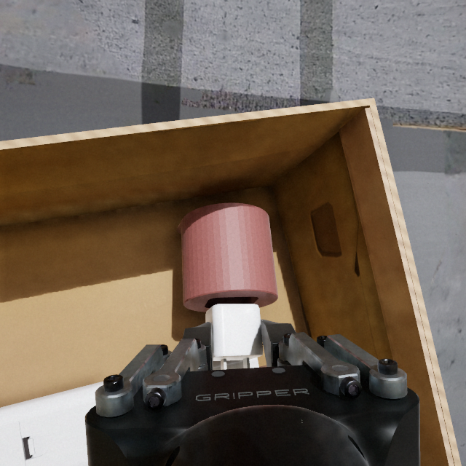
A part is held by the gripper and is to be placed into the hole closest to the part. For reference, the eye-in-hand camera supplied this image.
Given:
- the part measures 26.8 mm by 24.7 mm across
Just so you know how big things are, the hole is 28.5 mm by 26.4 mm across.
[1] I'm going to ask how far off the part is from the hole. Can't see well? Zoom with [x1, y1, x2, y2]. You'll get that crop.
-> [180, 280, 290, 390]
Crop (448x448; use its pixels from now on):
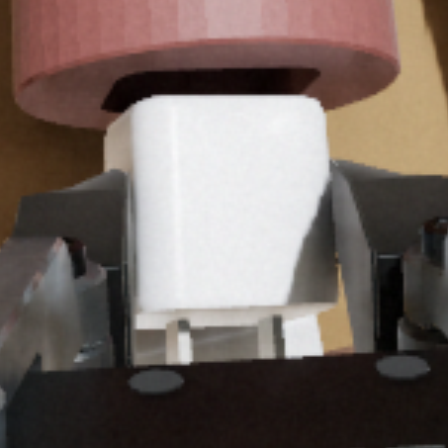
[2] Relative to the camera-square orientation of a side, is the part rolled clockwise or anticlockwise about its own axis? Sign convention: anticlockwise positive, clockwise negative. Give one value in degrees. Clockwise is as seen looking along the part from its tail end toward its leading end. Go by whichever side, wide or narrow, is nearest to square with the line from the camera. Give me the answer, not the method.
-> -17
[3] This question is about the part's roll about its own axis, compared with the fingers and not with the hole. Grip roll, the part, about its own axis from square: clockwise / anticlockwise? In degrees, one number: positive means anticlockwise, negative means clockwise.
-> -15
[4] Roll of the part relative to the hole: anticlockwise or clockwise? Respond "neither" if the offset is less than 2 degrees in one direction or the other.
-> Clockwise
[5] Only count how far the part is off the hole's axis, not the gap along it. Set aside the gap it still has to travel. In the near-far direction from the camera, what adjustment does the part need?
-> Move it farther from the camera.
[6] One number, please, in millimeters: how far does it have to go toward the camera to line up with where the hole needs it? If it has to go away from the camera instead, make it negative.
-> -5.1 mm
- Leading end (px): (211, 109)
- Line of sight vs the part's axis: 79 degrees
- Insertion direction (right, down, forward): [-0.07, -0.92, 0.38]
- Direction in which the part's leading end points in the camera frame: [-0.06, -0.93, 0.37]
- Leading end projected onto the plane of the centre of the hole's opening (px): (209, 82)
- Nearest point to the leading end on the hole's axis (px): (210, 117)
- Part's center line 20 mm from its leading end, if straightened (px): (222, 259)
